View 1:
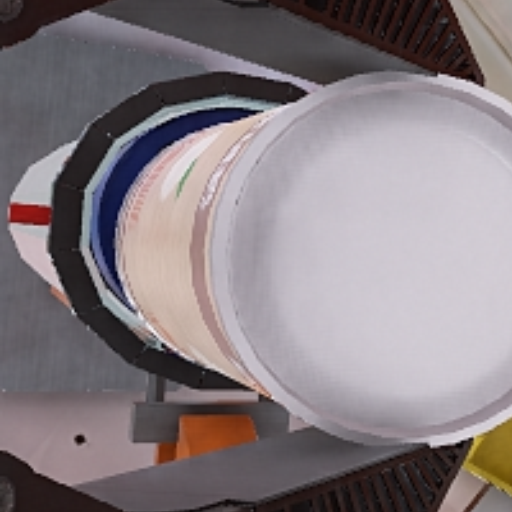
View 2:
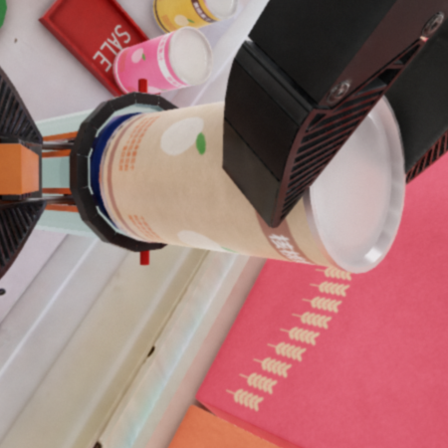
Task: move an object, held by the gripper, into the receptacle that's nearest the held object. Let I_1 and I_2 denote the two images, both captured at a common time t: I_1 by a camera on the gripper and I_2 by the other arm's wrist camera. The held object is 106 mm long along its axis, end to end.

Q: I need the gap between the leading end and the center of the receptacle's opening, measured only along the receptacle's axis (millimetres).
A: 10 mm
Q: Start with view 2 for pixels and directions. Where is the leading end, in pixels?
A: (155, 177)
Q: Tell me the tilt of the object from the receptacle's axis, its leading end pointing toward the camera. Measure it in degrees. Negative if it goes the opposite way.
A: 1
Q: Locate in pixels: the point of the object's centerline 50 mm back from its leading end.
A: (233, 176)
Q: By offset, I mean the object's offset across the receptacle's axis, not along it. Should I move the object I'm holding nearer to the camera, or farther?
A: I should move it farther.
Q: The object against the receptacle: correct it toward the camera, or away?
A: away
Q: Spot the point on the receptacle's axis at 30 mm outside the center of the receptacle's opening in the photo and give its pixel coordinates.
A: (188, 170)
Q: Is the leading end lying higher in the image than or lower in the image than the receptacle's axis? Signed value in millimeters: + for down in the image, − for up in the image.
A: 3
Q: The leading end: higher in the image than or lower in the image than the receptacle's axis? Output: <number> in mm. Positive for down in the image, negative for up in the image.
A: 3
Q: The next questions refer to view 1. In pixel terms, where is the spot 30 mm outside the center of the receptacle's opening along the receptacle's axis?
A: (275, 236)
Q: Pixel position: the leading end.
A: (266, 249)
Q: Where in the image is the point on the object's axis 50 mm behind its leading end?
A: (327, 254)
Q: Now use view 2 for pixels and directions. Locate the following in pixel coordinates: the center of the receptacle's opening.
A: (148, 171)
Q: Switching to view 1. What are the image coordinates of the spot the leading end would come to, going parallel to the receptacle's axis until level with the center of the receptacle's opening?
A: (257, 248)
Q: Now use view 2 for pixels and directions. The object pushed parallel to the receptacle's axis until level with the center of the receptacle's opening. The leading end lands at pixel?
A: (142, 177)
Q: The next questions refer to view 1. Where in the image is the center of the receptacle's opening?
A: (245, 234)
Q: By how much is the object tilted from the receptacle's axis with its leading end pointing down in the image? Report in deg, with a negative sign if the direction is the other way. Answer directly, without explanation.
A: 1
